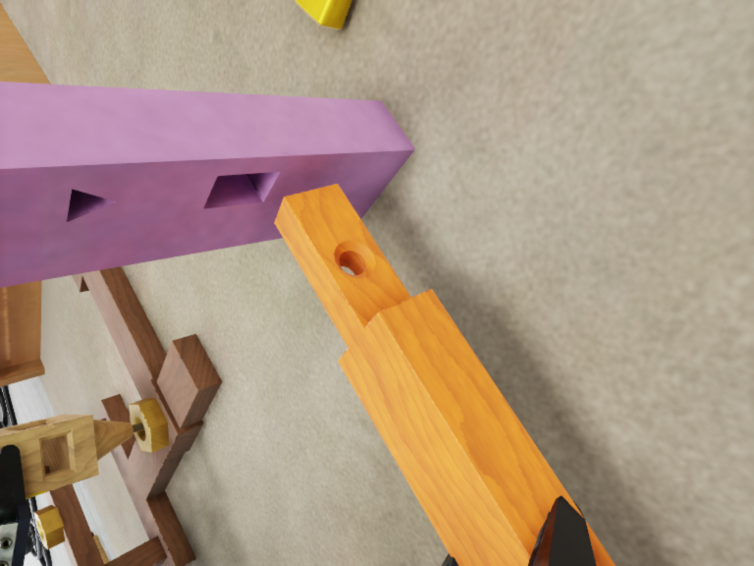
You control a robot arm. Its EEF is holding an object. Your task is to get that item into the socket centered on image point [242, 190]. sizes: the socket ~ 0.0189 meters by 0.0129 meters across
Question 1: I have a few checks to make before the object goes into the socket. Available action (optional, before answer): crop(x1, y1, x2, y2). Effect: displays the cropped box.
crop(170, 100, 450, 380)
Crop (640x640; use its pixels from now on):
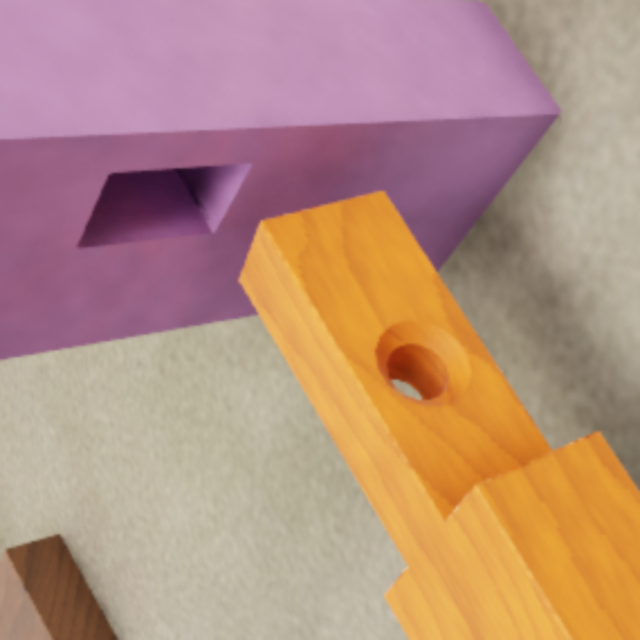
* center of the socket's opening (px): (166,205)
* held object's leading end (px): (310,234)
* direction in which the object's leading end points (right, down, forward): [-0.52, -0.81, 0.27]
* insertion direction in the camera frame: [-0.51, -0.82, 0.28]
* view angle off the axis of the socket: 58°
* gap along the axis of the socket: 0.71 cm
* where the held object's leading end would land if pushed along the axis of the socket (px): (284,190)
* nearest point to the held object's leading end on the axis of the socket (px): (192,252)
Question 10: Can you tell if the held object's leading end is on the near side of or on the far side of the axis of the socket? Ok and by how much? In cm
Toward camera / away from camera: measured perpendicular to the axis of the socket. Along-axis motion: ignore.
1.04 cm to the far side
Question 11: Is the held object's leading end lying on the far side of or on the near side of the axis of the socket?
far side
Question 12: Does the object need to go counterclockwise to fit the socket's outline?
No
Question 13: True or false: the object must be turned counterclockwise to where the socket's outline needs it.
False
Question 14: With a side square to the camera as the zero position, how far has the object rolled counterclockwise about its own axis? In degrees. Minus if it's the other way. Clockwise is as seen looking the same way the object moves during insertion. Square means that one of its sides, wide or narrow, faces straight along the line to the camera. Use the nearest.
-33
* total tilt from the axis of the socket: 1°
